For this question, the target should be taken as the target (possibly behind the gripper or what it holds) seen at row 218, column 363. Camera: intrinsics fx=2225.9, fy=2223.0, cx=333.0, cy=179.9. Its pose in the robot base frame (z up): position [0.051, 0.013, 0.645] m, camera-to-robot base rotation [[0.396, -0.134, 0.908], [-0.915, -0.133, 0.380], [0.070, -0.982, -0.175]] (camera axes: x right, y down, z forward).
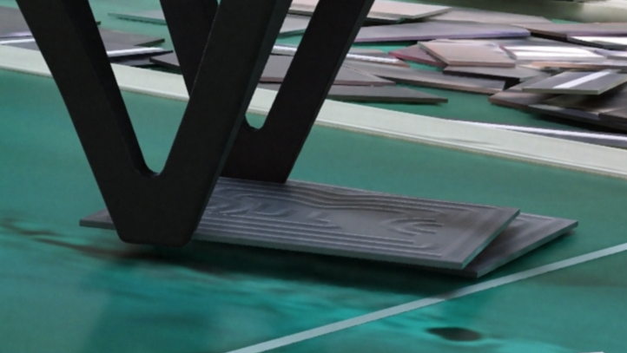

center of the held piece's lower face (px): (310, 221)
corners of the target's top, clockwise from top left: (131, 216), (267, 174), (580, 219), (478, 271)
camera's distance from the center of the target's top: 50.2 cm
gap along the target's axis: 2.7 mm
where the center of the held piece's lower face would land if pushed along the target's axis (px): (309, 234)
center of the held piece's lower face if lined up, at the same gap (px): (364, 206)
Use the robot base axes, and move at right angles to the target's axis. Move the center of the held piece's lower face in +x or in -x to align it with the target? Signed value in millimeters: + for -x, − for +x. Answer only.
-25.2
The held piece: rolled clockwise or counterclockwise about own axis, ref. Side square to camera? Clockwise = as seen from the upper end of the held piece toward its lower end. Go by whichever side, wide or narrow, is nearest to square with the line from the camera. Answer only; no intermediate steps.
clockwise
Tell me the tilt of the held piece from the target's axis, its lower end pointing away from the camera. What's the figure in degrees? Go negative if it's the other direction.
-1
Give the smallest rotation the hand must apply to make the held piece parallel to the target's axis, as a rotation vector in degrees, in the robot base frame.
[1, -1, 0]
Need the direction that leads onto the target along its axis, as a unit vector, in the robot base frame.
[0.00, 0.00, -1.00]
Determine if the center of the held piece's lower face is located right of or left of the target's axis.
left
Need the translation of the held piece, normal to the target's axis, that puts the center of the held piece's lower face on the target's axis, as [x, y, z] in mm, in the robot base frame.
[25.2, -2.1, 0.0]
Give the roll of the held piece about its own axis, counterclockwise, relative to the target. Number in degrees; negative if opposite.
+9
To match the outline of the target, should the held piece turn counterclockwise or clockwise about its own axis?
clockwise
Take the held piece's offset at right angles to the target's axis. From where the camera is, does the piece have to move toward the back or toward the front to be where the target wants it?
back
